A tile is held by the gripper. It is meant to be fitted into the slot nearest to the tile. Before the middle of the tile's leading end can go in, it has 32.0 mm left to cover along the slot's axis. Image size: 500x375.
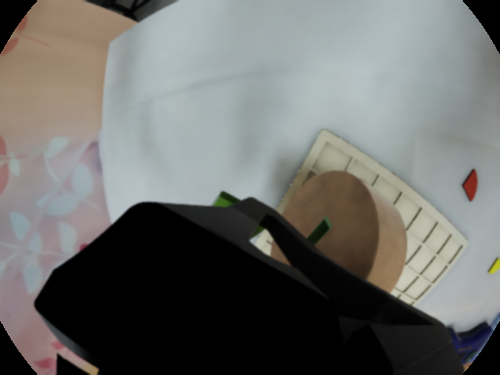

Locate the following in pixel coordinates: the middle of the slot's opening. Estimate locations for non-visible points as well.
[310, 241]
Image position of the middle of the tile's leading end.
[256, 232]
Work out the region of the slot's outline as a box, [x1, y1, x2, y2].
[293, 218, 329, 262]
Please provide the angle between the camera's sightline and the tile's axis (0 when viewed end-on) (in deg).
64.9°
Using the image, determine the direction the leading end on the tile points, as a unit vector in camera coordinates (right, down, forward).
[0.84, 0.45, 0.30]
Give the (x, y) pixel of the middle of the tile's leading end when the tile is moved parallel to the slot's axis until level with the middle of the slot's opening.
[308, 246]
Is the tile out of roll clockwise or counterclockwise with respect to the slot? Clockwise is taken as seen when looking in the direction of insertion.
clockwise
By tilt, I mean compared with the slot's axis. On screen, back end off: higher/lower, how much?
Higher, 6.6°
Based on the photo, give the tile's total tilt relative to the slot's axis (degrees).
6.6°
